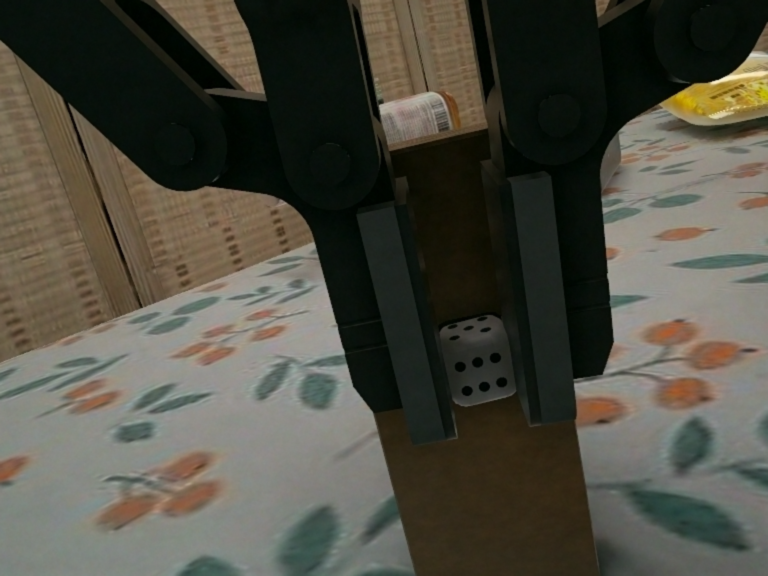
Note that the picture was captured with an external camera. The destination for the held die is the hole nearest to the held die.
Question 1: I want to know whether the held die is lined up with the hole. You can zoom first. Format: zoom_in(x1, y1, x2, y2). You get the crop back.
zoom_in(350, 180, 590, 420)
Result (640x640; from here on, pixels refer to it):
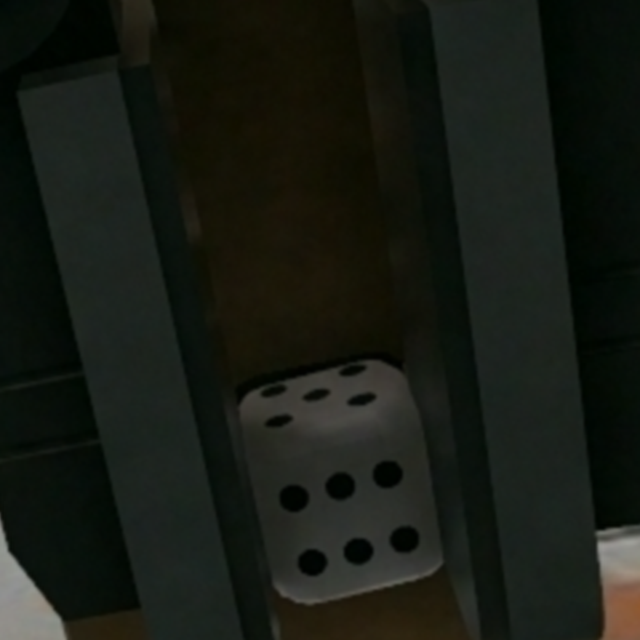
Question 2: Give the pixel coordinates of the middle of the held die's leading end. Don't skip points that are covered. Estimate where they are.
(330, 443)
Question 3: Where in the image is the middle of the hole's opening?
(329, 451)
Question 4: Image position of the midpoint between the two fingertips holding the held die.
(346, 493)
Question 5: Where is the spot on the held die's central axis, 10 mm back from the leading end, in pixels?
(345, 504)
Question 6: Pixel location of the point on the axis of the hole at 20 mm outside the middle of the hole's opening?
(366, 571)
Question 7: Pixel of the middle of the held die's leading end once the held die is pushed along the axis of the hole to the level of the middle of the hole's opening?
(315, 392)
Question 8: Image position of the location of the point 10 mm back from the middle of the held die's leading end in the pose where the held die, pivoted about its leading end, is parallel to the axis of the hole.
(349, 503)
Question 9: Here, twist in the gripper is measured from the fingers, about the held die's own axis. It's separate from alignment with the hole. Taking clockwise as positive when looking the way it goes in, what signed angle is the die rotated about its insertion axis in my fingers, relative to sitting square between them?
-4.6°
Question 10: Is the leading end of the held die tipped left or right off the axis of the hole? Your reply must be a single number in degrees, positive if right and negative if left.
1.2
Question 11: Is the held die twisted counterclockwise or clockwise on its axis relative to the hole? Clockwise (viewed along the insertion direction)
Counterclockwise
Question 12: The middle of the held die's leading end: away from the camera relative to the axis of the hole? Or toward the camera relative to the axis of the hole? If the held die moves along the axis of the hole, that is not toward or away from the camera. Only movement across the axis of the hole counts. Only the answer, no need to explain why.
Toward
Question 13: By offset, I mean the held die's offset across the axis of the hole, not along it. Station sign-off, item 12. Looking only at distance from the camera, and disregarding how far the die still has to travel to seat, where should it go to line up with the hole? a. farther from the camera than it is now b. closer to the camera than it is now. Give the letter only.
a
